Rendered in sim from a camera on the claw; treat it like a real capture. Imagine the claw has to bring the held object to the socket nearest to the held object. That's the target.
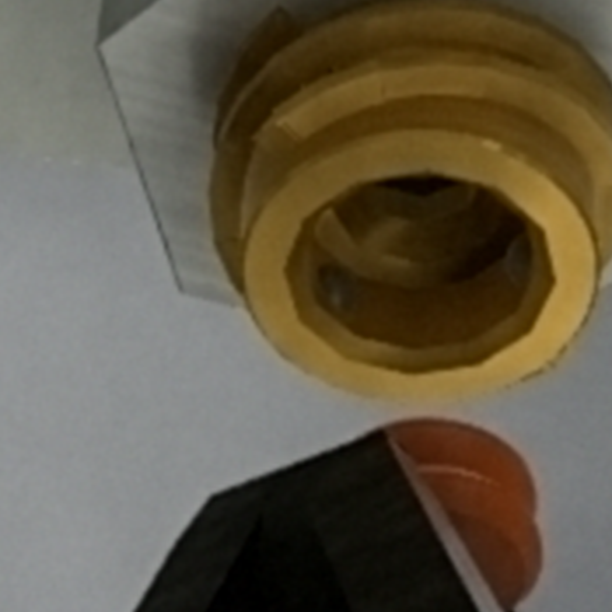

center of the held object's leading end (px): [422, 485]
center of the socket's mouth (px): [420, 275]
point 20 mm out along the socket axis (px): [421, 537]
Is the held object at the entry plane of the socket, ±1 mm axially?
no
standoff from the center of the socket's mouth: 11.4 mm
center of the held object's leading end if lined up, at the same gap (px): [421, 418]
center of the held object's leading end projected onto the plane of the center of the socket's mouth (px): [421, 341]
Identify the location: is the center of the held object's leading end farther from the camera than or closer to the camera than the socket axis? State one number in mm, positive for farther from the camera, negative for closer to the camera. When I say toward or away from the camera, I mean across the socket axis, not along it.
5.0
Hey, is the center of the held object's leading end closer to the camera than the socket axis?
no
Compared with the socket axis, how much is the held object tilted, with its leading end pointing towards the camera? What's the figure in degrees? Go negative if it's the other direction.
-1
